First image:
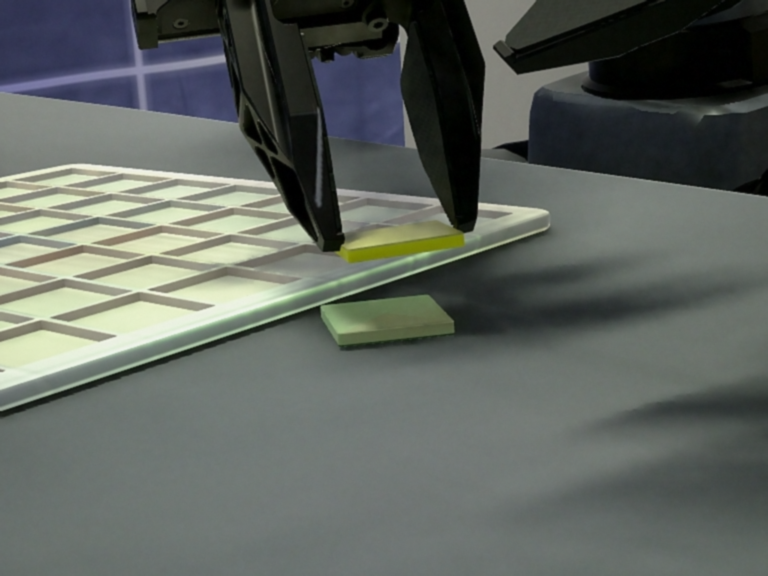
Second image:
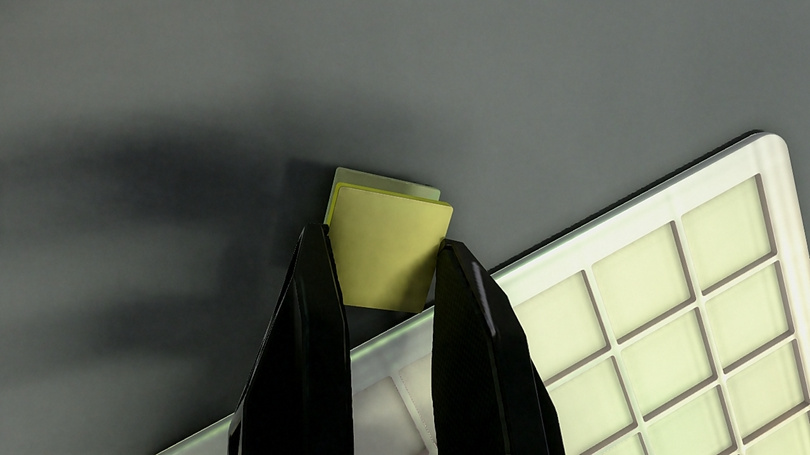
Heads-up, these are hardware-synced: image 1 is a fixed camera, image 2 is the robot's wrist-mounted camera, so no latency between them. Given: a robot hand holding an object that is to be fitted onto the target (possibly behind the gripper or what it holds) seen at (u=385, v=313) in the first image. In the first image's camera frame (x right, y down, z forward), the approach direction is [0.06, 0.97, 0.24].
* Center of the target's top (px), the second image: (378, 231)
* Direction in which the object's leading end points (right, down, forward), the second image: [-0.30, -0.33, 0.89]
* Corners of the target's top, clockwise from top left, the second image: (338, 167), (441, 190), (415, 290), (313, 274)
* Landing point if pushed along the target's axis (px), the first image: (399, 311)
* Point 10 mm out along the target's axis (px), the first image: (382, 271)
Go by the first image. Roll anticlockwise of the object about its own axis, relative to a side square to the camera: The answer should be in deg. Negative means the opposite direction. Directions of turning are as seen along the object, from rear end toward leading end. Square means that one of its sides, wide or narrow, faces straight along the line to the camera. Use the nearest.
11
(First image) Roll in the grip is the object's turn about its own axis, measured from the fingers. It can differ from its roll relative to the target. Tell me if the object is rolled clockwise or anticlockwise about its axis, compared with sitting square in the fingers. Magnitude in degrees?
0°
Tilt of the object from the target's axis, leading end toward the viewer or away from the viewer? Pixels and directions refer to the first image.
Toward
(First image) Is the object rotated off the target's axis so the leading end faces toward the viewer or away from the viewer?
Toward
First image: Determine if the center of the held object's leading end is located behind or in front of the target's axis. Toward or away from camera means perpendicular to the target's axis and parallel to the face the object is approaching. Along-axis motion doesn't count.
Behind
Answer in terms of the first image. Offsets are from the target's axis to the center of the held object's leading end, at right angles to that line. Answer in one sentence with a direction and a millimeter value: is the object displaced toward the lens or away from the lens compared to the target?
It is displaced 1.2 mm away from the lens.
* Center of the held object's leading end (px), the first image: (395, 247)
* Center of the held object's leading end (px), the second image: (379, 248)
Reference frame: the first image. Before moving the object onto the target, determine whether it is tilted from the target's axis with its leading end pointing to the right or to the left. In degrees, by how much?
Right, 4°
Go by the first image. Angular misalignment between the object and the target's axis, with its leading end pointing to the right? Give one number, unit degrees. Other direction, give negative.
4
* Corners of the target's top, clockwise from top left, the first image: (319, 305), (429, 294), (455, 321), (337, 333)
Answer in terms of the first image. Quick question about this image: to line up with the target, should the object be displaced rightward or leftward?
It should be displaced leftward.
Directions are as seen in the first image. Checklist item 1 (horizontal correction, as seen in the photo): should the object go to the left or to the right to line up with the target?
Left
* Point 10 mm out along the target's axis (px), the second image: (388, 242)
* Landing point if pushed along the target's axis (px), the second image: (364, 231)
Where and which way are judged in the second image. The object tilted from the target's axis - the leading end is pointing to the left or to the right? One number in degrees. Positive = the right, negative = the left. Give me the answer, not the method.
-2
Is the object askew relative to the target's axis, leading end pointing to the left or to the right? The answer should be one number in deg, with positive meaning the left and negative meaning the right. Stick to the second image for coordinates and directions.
2
